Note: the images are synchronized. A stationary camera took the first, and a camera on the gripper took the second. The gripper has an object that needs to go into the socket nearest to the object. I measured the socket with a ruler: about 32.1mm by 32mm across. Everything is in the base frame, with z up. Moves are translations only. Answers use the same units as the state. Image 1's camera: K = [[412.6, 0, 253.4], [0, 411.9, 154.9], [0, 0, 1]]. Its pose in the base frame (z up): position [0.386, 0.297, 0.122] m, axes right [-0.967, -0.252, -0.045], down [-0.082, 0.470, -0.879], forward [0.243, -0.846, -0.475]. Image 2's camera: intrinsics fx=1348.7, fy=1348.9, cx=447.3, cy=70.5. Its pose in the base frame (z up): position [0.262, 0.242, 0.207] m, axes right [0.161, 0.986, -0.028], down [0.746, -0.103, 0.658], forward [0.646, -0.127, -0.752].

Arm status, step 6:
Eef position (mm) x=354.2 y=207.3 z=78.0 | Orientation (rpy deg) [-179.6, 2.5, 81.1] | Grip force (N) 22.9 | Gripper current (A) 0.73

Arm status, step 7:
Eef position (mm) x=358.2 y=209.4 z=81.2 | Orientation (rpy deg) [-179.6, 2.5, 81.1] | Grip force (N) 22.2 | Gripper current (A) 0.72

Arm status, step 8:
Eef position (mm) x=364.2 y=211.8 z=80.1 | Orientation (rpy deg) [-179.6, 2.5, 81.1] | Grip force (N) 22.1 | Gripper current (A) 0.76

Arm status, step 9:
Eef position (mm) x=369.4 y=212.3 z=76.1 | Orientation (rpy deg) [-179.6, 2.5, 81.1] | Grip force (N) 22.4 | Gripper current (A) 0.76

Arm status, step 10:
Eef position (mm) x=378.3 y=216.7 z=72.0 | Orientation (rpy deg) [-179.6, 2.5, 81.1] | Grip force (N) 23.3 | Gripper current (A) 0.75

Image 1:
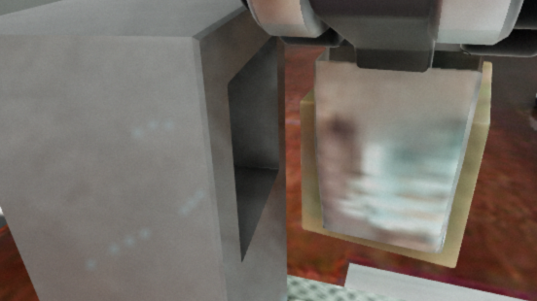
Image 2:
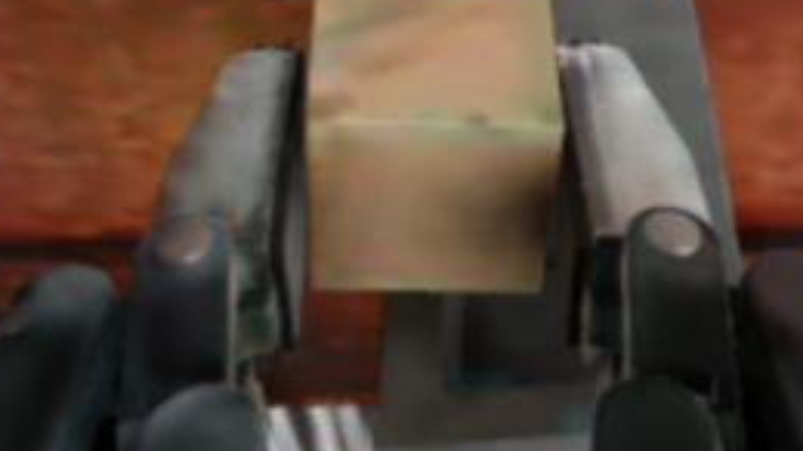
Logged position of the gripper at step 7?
x=358.2 y=209.4 z=81.2

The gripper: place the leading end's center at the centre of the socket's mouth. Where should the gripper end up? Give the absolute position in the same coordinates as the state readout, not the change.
x=388.4 y=233.9 z=79.2

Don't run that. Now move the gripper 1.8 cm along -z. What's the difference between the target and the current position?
x=0.0 y=0.0 z=-18.0
